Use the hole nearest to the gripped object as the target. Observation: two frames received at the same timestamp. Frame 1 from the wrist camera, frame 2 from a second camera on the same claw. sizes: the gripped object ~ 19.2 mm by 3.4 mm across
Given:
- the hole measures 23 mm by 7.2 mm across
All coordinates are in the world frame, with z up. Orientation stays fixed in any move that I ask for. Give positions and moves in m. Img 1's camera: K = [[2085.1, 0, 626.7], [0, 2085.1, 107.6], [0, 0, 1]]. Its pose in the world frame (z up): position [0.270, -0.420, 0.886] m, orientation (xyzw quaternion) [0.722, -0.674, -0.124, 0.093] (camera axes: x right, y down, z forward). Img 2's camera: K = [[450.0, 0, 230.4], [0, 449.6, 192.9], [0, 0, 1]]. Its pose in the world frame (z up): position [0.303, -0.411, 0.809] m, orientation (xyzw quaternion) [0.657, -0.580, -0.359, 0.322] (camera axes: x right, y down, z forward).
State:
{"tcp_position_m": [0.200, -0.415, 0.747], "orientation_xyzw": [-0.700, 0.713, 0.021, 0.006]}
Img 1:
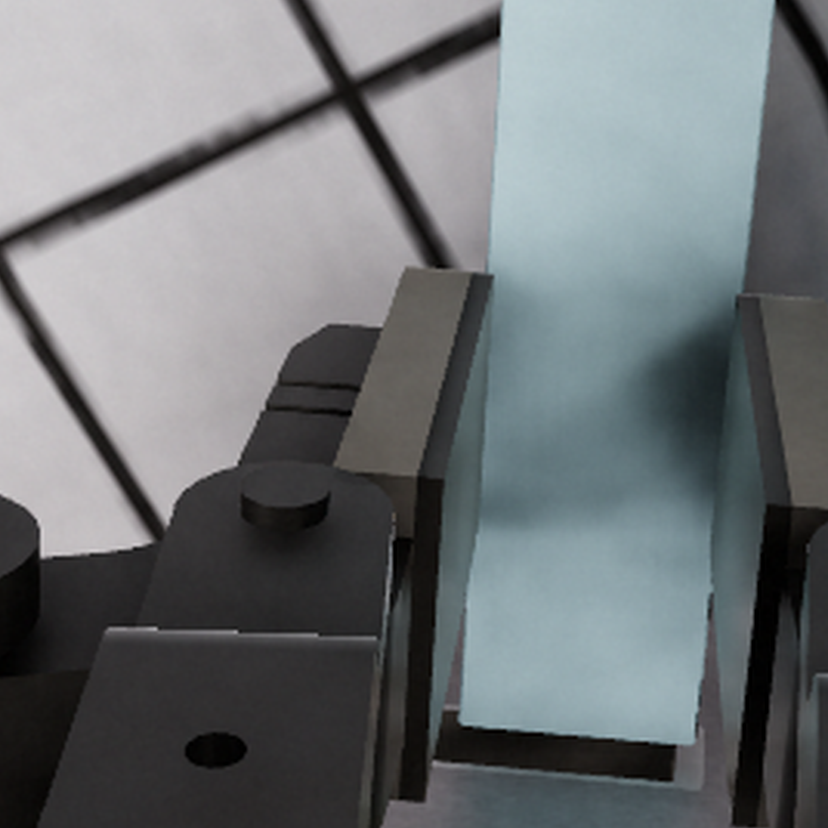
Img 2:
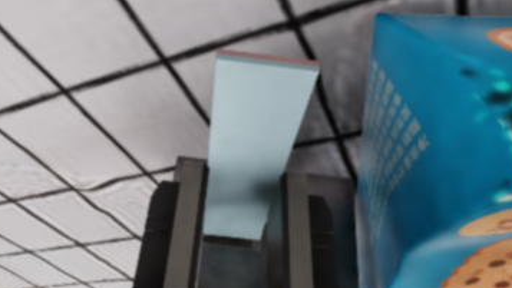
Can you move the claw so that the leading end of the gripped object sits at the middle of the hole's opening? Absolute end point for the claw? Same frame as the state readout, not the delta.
[0.198, -0.412, 0.747]
